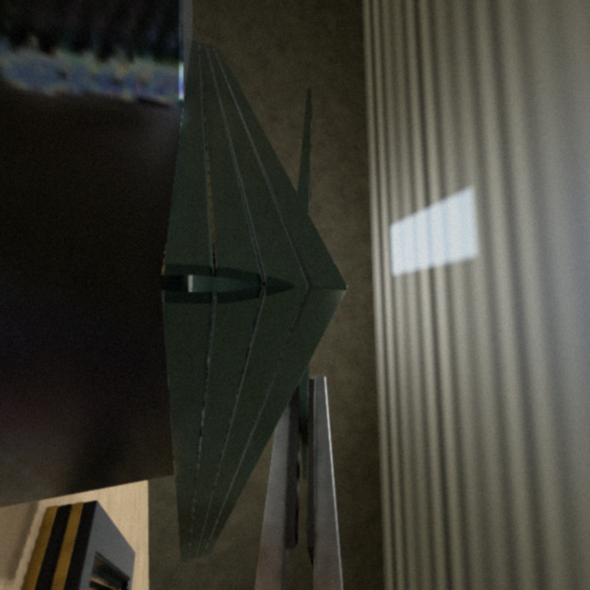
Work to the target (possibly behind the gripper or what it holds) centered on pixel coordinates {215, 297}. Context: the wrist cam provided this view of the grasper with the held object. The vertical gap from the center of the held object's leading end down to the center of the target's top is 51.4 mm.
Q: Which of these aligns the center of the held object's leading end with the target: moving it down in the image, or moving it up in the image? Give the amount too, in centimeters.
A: down, 0.9 cm
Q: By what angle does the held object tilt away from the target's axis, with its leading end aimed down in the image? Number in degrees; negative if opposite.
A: +1
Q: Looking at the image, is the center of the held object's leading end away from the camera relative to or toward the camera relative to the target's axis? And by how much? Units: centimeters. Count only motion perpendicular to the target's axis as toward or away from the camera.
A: Can't tell exactly from this view: probably between 0.9 cm away and 3.0 cm away. A closer look or another angle would help.
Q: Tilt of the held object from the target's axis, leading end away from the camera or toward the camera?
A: away
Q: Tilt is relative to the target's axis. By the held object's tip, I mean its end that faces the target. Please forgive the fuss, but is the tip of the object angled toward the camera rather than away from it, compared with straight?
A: No
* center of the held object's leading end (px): (305, 281)
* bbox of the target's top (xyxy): [203, 47, 356, 555]
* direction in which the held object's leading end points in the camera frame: [-1.00, -0.01, 0.06]
